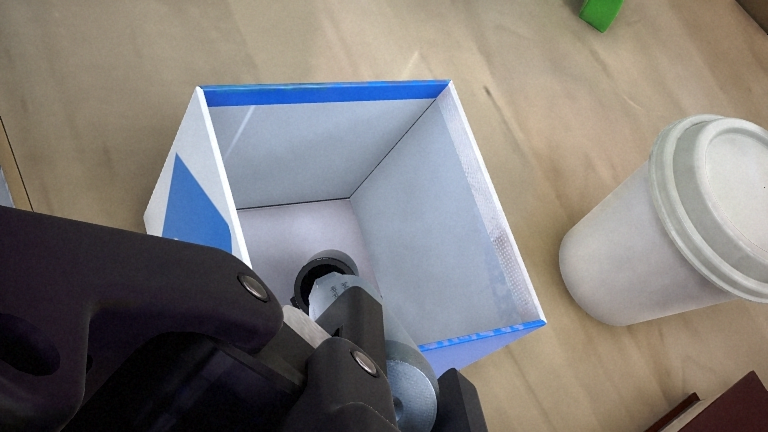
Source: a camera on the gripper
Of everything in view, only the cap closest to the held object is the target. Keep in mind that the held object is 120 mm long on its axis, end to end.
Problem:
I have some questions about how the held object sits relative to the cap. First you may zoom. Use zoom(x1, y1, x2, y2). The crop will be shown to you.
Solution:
zoom(260, 240, 390, 370)
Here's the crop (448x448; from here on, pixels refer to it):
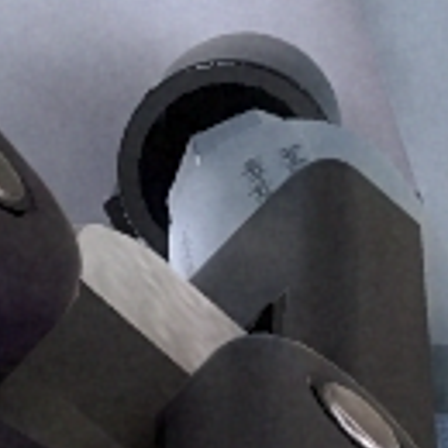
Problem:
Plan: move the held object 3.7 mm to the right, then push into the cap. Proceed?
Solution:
No. That move goes the wrong way. Swing the held object's tail end 7° to the left, pivoting on its leading end. Move the held object 3.7 mm to the left. Then slide it straight in.
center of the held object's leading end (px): (256, 196)
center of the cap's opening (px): (228, 171)
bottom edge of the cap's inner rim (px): (228, 261)
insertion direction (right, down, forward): [-0.01, -0.06, 1.00]
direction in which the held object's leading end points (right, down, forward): [-0.13, -0.07, 0.99]
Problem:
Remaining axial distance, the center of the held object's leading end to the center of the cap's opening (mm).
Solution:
Unclear from nearly end-on: about 14 to 42 mm. A side view would settle it.
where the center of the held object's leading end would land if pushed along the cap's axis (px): (265, 167)
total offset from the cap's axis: 3.7 mm
